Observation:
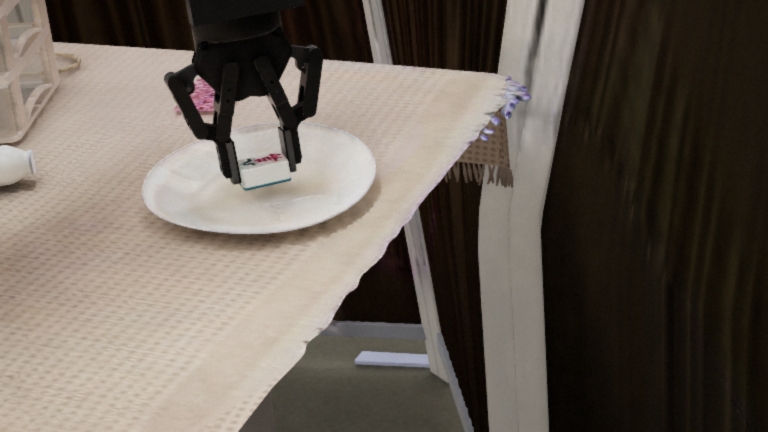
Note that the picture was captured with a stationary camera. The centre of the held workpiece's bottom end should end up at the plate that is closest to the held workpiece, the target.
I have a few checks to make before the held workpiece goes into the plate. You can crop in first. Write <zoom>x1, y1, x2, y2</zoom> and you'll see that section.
<zoom>140, 10, 480, 350</zoom>
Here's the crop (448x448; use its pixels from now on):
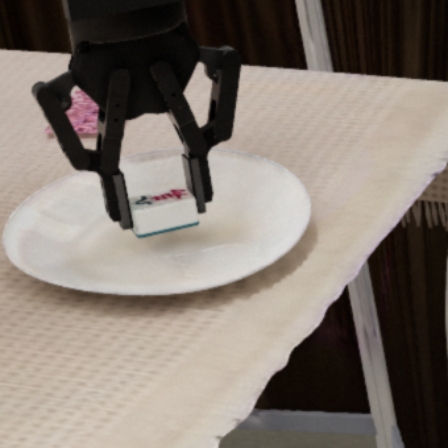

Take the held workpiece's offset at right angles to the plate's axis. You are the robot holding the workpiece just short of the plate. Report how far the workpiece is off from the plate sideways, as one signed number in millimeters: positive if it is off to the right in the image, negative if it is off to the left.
+1.9 mm

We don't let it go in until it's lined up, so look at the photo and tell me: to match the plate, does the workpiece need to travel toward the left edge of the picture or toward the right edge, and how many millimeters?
Toward the left edge, 1.9 mm

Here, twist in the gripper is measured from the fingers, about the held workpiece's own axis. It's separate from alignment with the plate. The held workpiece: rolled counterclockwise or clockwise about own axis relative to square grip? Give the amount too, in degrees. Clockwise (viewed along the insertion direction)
0°

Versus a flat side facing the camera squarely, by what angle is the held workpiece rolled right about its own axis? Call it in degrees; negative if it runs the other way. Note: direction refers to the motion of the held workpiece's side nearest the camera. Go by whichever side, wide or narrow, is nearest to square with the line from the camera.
9
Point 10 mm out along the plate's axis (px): (160, 218)
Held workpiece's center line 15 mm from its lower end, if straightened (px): (161, 204)
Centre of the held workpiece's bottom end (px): (163, 225)
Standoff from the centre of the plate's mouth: 5.3 mm
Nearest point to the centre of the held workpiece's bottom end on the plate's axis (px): (160, 225)

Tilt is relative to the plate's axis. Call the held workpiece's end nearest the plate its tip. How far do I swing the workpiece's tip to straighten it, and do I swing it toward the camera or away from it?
7°, away from the camera

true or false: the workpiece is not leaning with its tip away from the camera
true
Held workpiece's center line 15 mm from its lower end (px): (159, 203)
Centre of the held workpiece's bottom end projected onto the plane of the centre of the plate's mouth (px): (164, 232)

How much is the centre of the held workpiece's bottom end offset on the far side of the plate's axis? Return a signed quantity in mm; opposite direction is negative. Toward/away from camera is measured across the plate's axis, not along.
-0.4
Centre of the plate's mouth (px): (161, 232)
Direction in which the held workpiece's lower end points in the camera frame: [0.14, 0.93, 0.33]
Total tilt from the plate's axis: 7°
